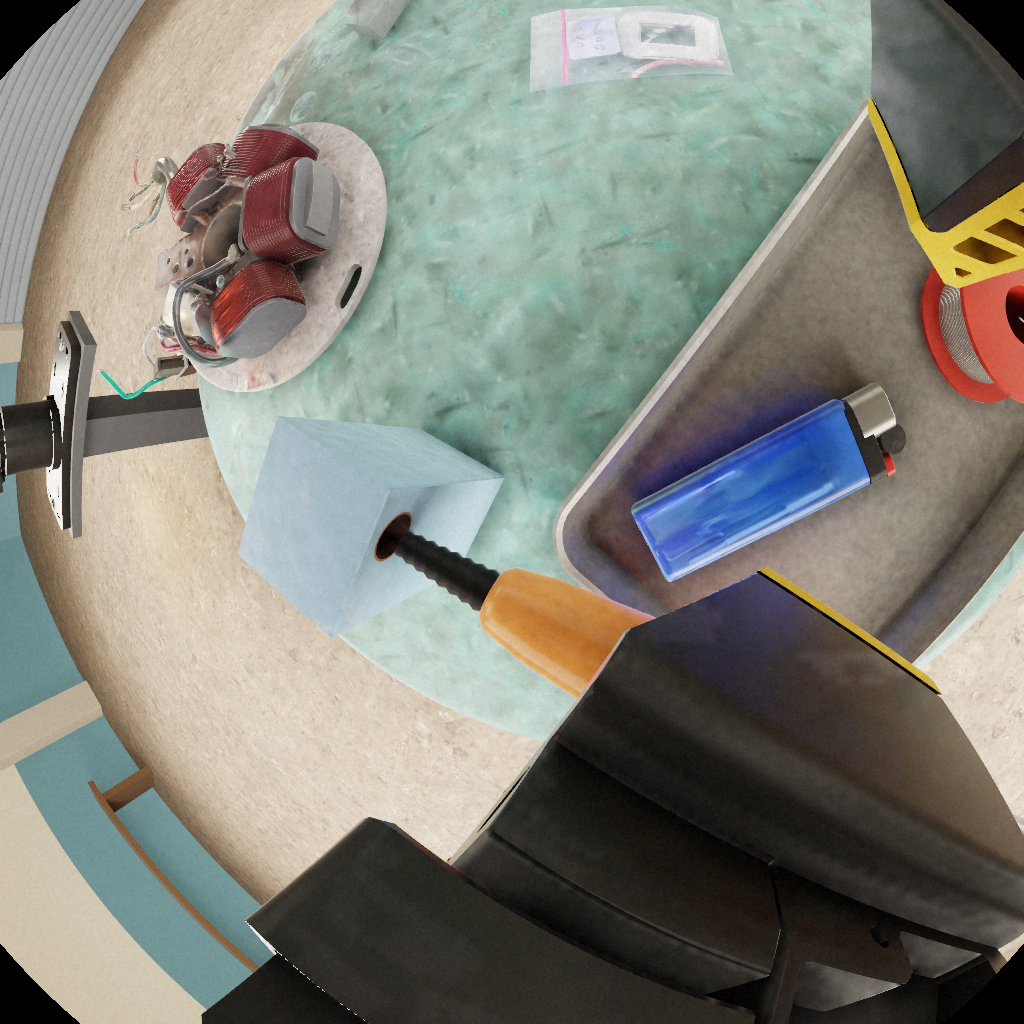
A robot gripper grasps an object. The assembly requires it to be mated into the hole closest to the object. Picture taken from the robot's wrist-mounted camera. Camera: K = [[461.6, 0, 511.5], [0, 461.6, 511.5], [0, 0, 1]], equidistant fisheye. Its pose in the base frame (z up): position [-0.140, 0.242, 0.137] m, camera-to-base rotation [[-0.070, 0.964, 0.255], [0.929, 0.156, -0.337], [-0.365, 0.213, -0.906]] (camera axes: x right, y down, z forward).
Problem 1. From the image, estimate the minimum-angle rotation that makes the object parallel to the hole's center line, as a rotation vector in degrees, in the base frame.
[2, -1, -3]

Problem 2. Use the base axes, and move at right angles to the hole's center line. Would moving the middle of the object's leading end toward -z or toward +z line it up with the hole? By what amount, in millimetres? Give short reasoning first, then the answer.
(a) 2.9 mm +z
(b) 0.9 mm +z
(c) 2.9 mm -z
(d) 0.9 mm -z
Move toward the bottom of the picture ≈ 0.1 mm, along [0.78, -0.31, 0.54]
Move away from the viewer ≈ -3.4 mm, along [0.50, -0.20, -0.84]
z: 0.1 × 0.54 + -3.4 × -0.84 = 2.9 mm
Answer: a

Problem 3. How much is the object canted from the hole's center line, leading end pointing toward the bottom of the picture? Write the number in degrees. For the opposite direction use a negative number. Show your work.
Leading end at (402, 542)
30 mm back along its center line: (519, 609)
If it were straight, that would be at (515, 616)
The difference has a component of 8.4 px toward the top of the picture
At about 4.78 px/mm, that's 8.4 / 4.78 = 1.8 mm
Its back end leans asin(1.8 / 30) = 3° that way, so its leading end points toward the bottom of the picture
Answer: 3

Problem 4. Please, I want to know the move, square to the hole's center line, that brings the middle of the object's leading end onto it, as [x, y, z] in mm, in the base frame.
[-1.6, 0.6, 2.9]

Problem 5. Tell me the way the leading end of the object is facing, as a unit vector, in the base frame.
[-0.32, -0.95, 0.04]

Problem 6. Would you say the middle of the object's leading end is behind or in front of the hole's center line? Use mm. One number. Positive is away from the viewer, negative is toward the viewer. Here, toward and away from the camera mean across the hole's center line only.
3.4

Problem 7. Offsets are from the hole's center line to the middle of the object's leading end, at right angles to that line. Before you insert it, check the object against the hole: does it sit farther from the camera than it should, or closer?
Farther

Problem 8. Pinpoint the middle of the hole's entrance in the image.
(393, 537)

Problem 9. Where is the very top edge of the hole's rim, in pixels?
(408, 515)

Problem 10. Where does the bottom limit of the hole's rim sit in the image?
(378, 558)

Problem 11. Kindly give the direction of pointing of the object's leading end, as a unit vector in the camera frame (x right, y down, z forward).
[-0.87, -0.45, 0.20]

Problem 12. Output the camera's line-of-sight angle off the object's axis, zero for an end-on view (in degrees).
68°

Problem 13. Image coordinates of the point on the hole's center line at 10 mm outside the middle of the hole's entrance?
(429, 561)

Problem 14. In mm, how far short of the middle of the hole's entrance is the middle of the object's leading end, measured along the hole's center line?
1.1 mm

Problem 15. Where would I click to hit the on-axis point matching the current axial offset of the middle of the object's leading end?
(397, 539)

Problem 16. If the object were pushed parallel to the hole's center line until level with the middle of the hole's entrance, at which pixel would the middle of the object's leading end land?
(398, 540)
